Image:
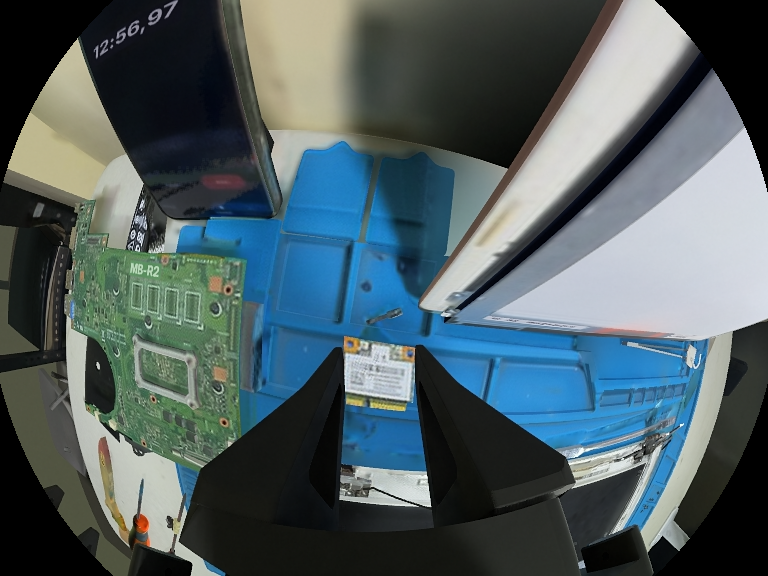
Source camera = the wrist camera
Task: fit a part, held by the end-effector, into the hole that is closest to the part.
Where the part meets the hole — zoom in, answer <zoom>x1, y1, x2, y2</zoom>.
<zoom>150, 140, 560, 550</zoom>
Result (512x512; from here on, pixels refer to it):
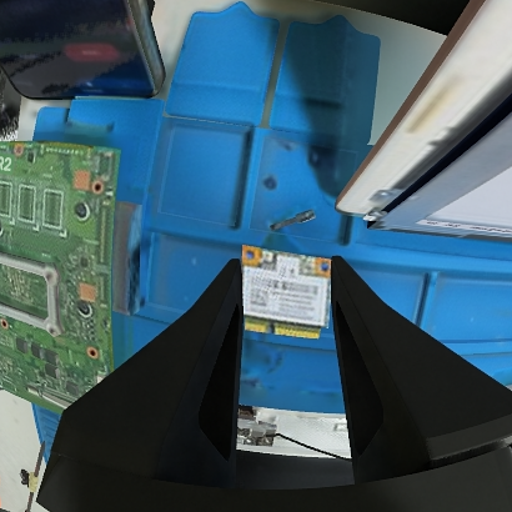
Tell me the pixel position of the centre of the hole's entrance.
(285, 295)
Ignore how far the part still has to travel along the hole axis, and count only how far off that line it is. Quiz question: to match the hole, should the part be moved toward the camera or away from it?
Away from it
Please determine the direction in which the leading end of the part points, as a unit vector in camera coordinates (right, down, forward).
[-0.01, 0.21, 0.98]
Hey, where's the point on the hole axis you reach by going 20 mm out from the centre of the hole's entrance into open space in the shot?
(285, 312)
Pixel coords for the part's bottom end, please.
(284, 292)
